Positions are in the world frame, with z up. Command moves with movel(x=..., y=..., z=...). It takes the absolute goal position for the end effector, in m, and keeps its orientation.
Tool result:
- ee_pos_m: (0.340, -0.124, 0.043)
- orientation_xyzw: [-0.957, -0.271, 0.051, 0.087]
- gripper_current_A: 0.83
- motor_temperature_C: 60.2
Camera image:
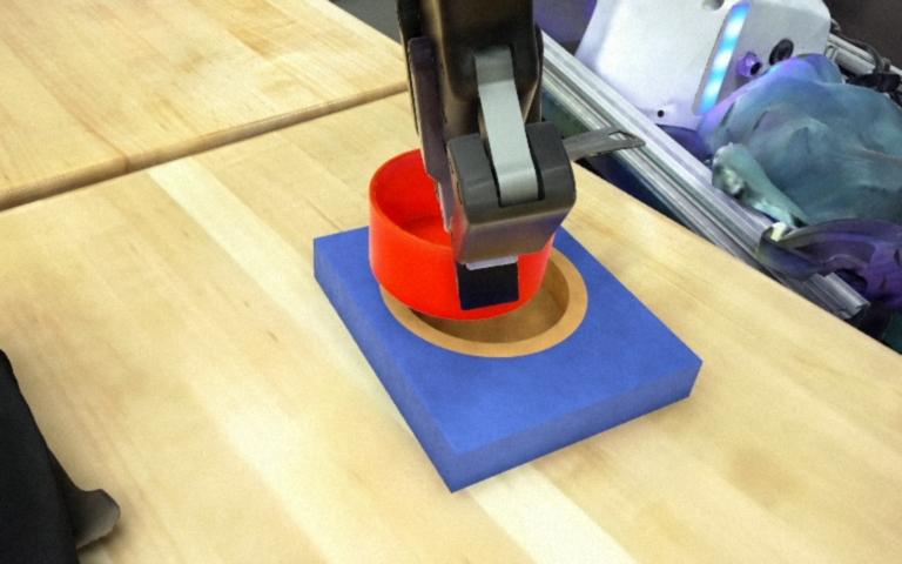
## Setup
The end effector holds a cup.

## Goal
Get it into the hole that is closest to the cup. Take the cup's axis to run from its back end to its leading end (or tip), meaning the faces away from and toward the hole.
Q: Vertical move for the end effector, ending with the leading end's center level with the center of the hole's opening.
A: movel(x=0.340, y=-0.124, z=0.033)
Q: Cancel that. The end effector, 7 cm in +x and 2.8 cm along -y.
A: movel(x=0.410, y=-0.152, z=0.043)
